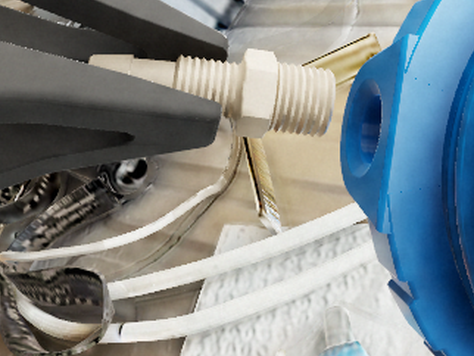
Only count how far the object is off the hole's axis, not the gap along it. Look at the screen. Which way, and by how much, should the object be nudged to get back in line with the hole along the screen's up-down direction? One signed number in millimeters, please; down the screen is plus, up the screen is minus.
+4 mm
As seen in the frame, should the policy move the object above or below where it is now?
Below
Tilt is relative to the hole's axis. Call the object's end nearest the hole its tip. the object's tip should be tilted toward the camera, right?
no
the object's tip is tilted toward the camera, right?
yes
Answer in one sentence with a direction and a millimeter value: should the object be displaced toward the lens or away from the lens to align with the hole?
It should be displaced 2 mm toward the lens.
